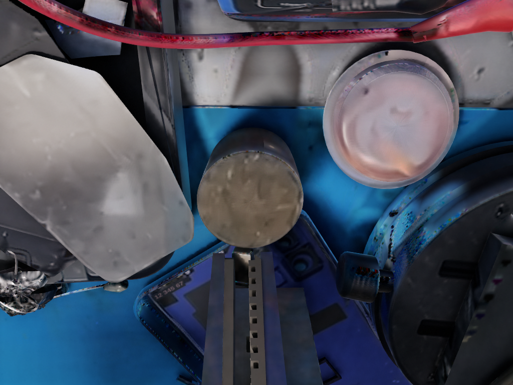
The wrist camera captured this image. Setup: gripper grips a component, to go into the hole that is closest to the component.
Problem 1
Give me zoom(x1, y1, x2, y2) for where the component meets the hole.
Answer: zoom(160, 205, 340, 385)
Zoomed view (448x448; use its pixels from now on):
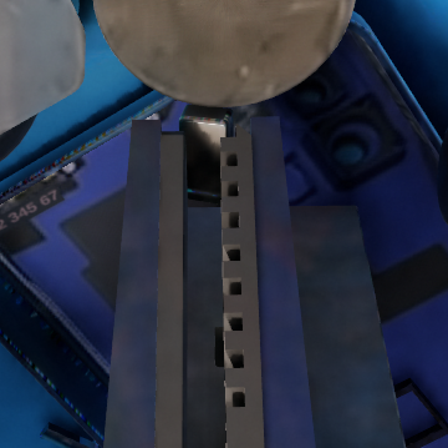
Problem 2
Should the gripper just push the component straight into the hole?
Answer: Not yet. Twist the component 13° counterclockwise, as seen from its rear end. Move the component 6.0 mm right and 1.5 mm closer to the camera. Then slide it straight in.
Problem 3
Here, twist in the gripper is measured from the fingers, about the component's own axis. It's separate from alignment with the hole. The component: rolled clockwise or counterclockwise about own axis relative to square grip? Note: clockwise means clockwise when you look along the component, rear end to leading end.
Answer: Clockwise
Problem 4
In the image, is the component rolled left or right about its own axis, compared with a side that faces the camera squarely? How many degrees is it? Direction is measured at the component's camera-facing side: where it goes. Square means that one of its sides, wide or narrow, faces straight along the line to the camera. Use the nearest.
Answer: Left, 13°
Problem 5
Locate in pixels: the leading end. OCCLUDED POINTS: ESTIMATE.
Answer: (207, 195)
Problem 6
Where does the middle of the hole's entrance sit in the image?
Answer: (251, 346)
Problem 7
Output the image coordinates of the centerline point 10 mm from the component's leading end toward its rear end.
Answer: (206, 130)
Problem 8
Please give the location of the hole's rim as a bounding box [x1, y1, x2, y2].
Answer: [214, 326, 290, 367]
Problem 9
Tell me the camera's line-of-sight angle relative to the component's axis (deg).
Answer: 55°
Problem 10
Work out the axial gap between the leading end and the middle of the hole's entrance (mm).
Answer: 24.3 mm
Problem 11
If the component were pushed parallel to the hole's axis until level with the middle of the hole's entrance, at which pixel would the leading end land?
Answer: (209, 338)
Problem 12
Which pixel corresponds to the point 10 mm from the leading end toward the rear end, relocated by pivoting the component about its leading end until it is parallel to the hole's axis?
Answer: (206, 130)
